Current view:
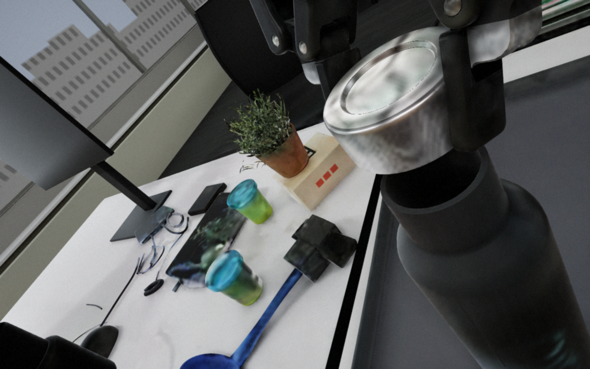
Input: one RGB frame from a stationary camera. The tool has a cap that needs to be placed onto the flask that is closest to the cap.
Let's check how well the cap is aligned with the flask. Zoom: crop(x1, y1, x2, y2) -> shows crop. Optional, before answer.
crop(260, 40, 560, 340)
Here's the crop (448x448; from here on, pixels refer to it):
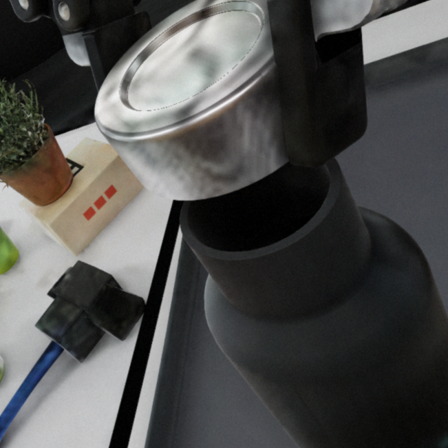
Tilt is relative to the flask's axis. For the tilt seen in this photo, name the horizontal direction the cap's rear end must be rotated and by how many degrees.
Right, 1.9°
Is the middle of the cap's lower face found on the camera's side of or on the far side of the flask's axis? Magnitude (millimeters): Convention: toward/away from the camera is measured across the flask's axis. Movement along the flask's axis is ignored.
0.5 mm to the camera's side
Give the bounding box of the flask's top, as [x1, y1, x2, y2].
[179, 139, 342, 259]
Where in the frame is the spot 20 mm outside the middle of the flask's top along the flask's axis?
(226, 147)
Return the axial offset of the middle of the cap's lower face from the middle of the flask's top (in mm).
28.1
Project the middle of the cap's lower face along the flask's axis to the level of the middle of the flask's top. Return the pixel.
(264, 191)
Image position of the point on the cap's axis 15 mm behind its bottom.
(201, 79)
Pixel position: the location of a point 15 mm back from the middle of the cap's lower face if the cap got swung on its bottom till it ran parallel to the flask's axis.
(202, 77)
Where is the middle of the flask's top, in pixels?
(253, 195)
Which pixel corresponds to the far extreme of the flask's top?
(231, 153)
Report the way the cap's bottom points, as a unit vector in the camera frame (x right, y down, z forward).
[0.60, 0.61, 0.52]
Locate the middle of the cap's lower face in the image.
(226, 121)
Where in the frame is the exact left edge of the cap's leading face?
(137, 173)
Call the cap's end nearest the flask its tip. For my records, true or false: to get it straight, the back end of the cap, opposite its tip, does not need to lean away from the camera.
False
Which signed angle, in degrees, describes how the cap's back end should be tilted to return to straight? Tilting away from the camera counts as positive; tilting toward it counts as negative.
+2.0°
